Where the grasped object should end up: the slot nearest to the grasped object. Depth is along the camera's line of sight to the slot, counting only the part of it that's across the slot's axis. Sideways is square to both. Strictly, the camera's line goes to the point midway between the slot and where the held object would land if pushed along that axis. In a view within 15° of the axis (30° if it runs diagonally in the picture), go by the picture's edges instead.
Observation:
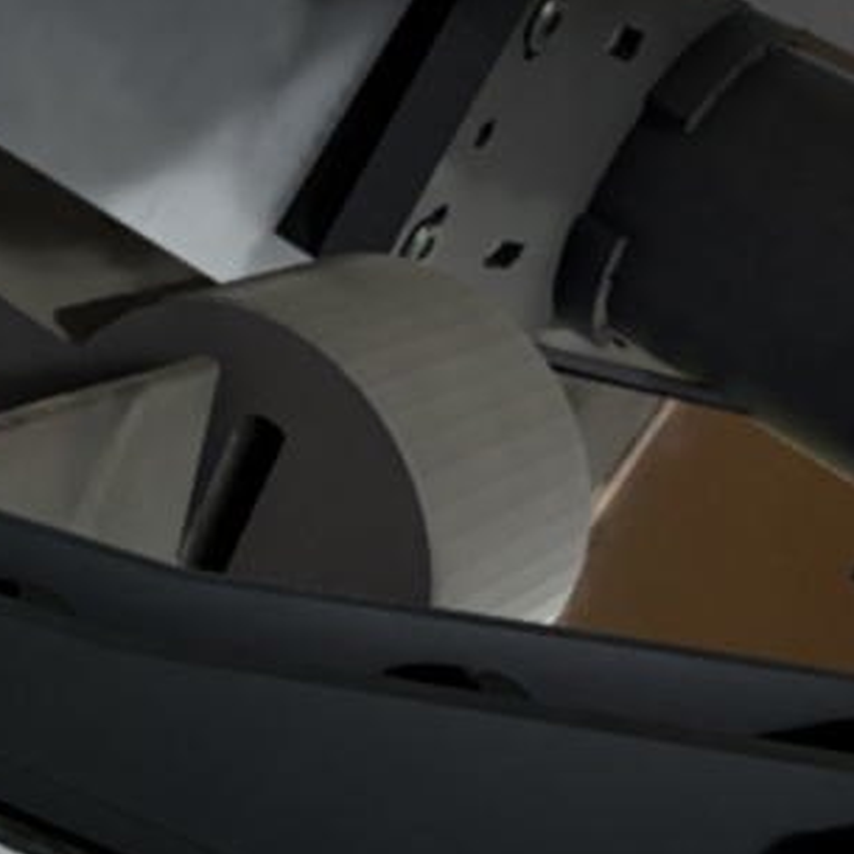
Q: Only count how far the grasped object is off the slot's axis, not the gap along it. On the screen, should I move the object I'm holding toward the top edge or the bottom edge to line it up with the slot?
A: bottom
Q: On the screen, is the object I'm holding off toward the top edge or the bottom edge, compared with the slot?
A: top
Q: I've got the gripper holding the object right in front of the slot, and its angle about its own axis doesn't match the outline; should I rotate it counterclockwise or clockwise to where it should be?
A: Rotate it 13.0° clockwise.
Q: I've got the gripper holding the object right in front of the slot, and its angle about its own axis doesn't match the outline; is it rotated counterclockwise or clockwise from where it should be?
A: It's rotated 13.0° counterclockwise from where it should be.
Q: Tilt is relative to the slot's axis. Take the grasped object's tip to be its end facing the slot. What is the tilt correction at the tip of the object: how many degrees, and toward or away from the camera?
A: 3.9° toward the camera
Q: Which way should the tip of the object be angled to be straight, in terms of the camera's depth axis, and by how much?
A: Toward the camera, 3.9°
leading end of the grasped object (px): [185, 478]
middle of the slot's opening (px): [214, 535]
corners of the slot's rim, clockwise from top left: [246, 402], [288, 433], [184, 662], [145, 629]
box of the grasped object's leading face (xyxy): [149, 352, 222, 601]
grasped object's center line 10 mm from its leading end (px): [118, 505]
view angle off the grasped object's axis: 33.1°
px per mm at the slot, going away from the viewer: 10.1
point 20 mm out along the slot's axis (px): [60, 598]
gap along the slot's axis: 1.5 mm
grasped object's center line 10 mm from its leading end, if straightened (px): [110, 505]
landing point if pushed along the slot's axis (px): [196, 474]
